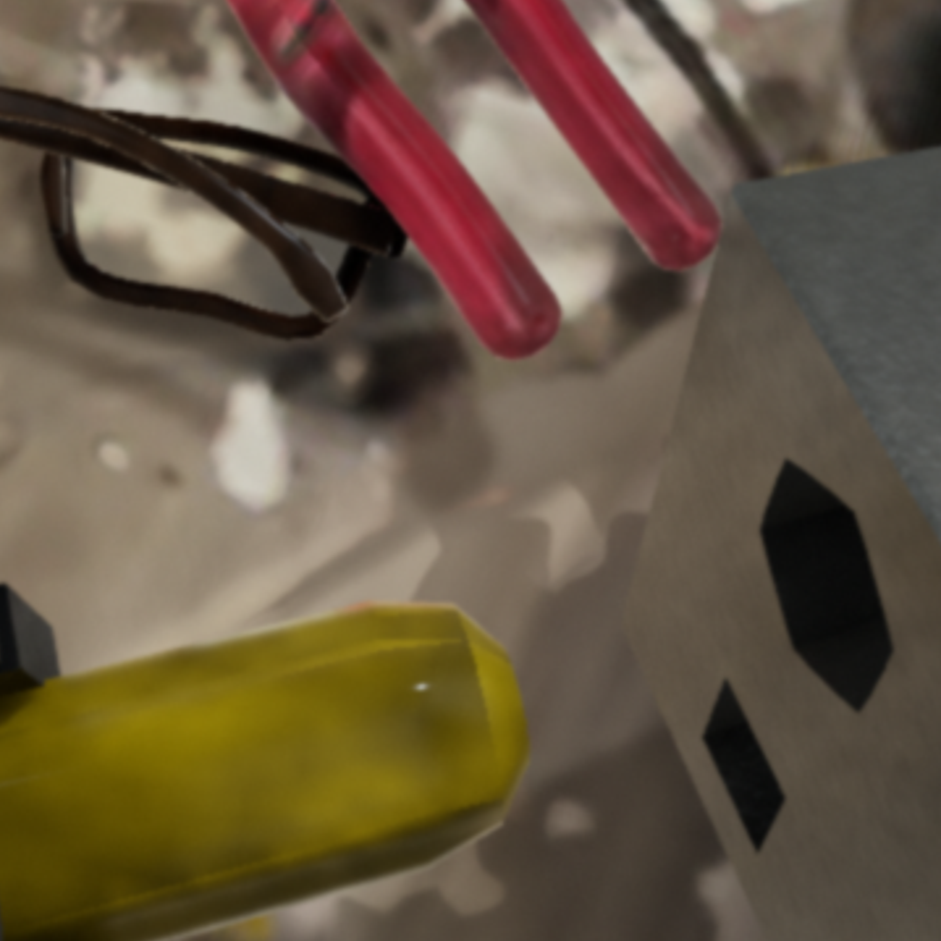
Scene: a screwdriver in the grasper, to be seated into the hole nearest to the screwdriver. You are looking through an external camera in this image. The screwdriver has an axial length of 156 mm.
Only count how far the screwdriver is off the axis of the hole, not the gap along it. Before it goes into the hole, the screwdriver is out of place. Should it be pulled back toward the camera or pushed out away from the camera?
Pulled back
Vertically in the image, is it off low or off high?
Low
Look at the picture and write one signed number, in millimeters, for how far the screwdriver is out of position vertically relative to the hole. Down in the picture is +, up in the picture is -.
+2.0 mm
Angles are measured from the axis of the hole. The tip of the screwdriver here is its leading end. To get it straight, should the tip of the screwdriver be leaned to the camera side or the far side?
Lean it 7° to the far side.
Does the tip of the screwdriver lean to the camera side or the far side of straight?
It leans to the camera side, by 7°.
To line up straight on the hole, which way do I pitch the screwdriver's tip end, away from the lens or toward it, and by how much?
Away from the lens, 7°
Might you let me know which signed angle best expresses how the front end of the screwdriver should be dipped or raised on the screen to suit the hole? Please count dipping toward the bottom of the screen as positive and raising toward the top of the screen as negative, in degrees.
-4°
